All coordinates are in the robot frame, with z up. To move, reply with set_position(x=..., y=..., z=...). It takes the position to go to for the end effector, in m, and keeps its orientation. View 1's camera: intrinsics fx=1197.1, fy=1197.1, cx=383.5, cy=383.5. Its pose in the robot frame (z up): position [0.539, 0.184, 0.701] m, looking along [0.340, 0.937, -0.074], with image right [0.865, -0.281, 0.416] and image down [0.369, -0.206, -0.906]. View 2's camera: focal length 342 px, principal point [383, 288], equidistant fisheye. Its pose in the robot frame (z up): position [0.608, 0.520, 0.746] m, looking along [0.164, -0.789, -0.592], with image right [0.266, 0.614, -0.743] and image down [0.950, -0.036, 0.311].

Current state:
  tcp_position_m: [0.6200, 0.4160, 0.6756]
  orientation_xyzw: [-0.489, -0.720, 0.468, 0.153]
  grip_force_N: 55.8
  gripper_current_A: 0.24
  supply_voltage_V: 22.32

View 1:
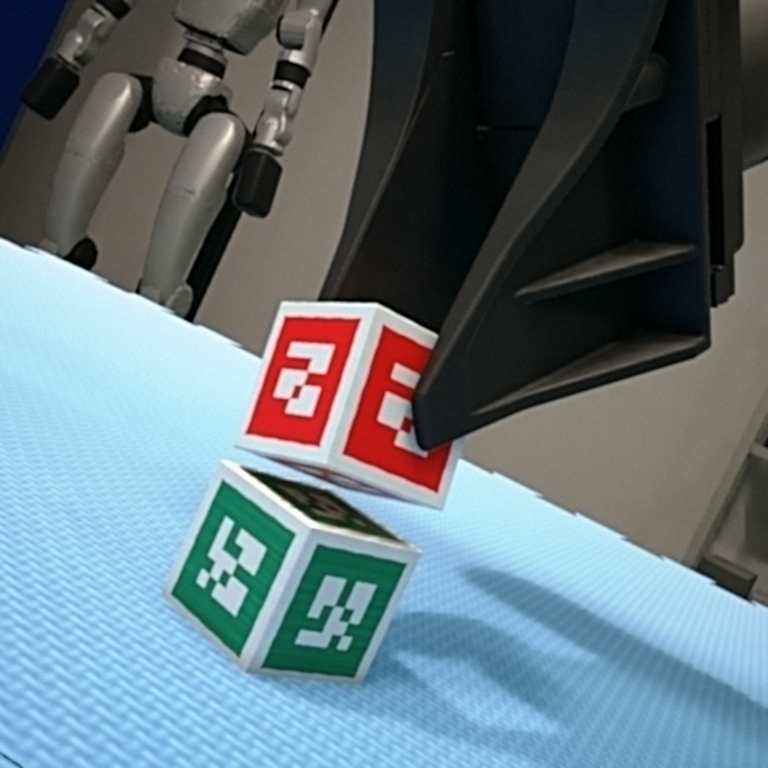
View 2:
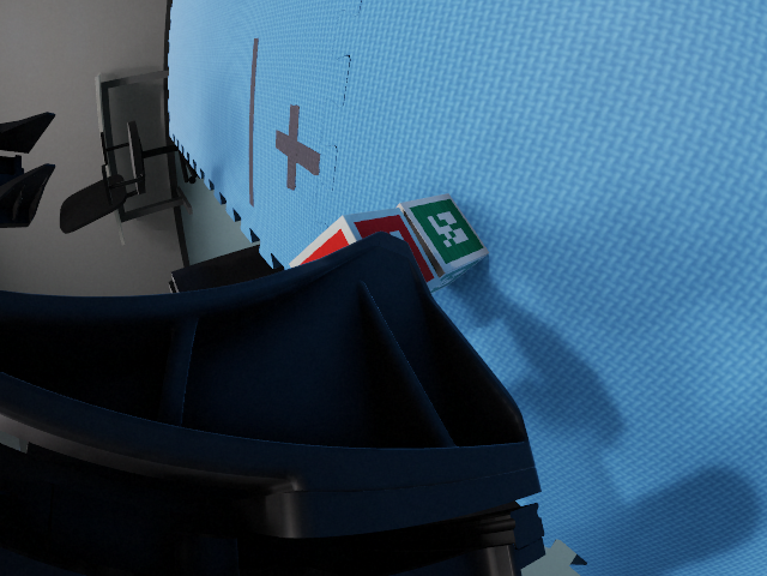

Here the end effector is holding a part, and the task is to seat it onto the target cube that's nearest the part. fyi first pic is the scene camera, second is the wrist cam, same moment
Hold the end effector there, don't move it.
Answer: set_position(x=0.6200, y=0.4160, z=0.6756)
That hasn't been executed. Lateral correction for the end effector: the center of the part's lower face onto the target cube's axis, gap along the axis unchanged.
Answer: set_position(x=0.6194, y=0.4157, z=0.6756)
